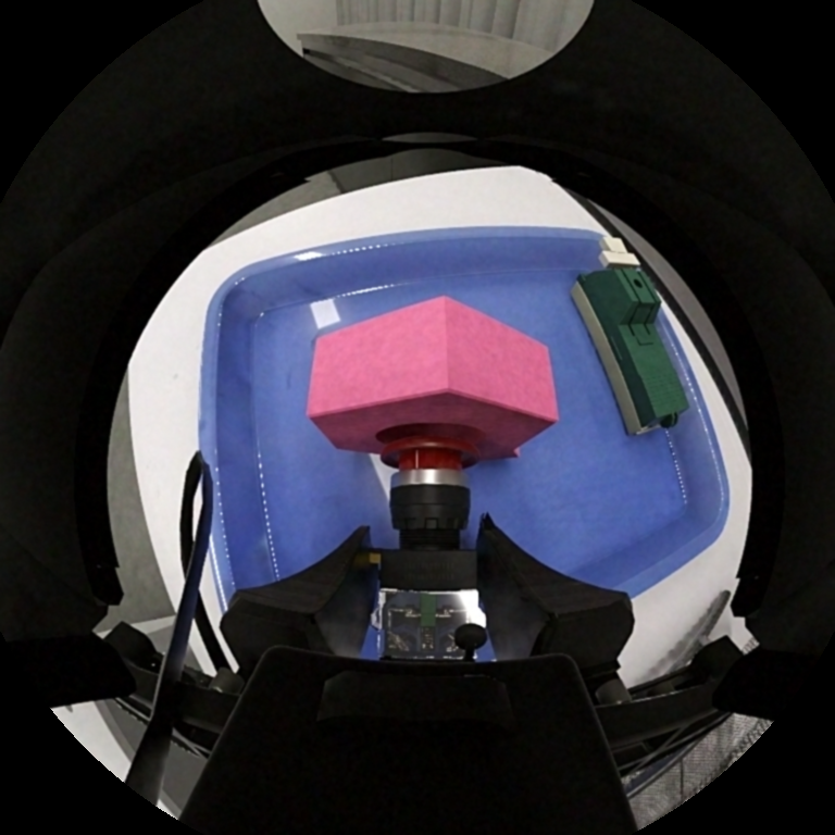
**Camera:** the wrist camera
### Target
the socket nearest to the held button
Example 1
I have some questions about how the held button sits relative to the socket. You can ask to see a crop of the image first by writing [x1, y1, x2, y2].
[250, 350, 560, 660]
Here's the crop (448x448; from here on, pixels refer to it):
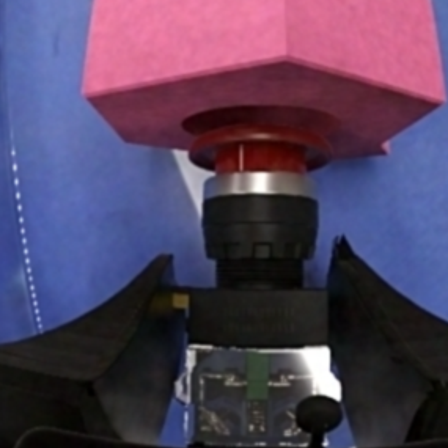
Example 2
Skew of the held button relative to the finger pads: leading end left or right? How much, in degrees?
left, 1 degree
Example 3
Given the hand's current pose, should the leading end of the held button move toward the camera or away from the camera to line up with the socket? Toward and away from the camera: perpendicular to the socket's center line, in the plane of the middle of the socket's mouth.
toward
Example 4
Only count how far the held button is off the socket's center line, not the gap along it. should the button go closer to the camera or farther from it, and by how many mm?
closer to the camera, 5.0 mm
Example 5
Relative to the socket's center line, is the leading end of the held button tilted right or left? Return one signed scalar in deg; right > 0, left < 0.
0
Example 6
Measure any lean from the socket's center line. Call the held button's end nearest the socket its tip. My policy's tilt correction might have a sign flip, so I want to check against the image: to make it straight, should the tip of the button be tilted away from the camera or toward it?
The tip should be tilted toward the camera.
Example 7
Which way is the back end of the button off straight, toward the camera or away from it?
Toward the camera, by 5°.
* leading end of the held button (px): (260, 138)
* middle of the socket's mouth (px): (261, 127)
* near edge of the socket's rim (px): (261, 104)
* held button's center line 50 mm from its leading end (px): (259, 334)
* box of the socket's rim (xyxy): [181, 104, 341, 144]
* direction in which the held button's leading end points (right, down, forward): [0.02, -0.92, 0.39]
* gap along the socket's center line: 1.5 mm
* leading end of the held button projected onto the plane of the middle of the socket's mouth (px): (260, 132)
